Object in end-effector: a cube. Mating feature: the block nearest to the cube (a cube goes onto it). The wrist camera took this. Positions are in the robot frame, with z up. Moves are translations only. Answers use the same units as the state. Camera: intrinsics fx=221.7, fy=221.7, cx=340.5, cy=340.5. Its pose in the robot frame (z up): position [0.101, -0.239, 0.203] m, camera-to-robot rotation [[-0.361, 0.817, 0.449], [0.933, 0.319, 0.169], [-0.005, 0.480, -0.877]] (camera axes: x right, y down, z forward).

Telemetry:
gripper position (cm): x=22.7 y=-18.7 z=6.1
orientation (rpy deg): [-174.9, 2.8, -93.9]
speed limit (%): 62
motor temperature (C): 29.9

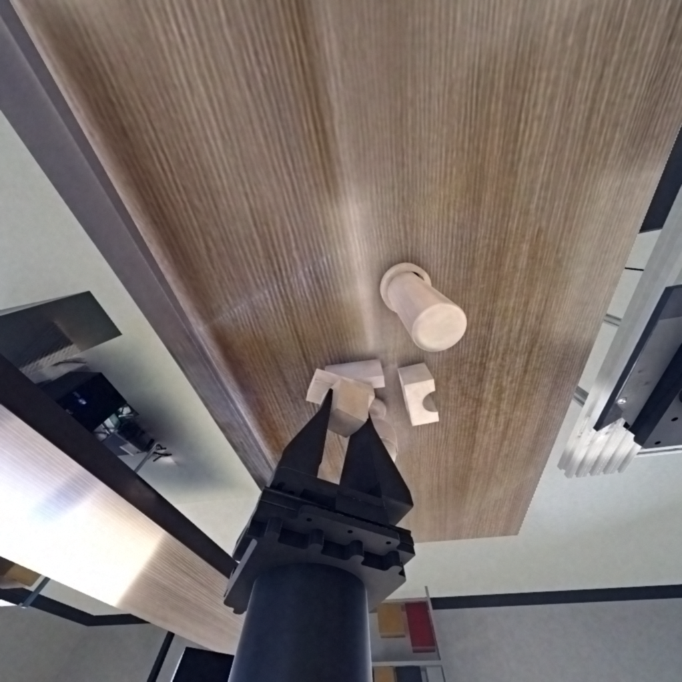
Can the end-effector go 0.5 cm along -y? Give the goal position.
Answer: x=22.7 y=-19.2 z=6.1
